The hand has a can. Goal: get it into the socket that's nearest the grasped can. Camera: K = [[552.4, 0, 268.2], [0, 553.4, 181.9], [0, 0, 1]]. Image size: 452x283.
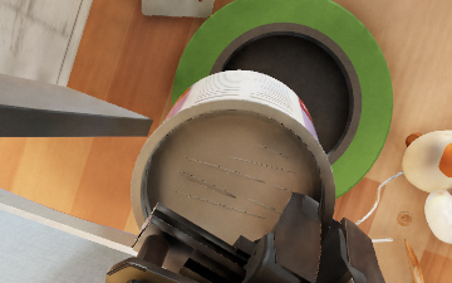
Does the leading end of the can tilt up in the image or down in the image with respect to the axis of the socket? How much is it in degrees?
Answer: 16° up
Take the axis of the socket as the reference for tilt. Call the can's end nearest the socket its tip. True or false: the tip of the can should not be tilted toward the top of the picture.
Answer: True
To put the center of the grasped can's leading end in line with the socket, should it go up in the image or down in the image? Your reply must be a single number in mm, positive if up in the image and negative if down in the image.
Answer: 19.0
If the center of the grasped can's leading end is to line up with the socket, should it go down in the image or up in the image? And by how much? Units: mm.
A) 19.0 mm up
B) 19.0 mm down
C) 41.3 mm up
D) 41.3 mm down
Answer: A
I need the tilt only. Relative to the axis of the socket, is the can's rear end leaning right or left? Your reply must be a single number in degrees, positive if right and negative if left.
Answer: -1
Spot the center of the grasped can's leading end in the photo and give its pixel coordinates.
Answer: (240, 147)
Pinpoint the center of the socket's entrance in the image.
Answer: (283, 103)
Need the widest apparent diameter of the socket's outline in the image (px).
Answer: 143
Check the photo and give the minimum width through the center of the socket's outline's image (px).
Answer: 140
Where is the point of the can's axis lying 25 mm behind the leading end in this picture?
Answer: (237, 168)
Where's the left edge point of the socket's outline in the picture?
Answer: (212, 103)
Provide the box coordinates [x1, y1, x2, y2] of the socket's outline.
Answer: [212, 31, 353, 173]
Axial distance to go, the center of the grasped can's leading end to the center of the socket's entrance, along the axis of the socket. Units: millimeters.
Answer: Unclear from nearly end-on: probably 21 to 48 mm. A look from the side would settle it.
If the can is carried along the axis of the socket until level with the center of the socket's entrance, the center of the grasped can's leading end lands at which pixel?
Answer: (241, 144)
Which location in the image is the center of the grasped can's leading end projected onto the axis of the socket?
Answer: (288, 100)
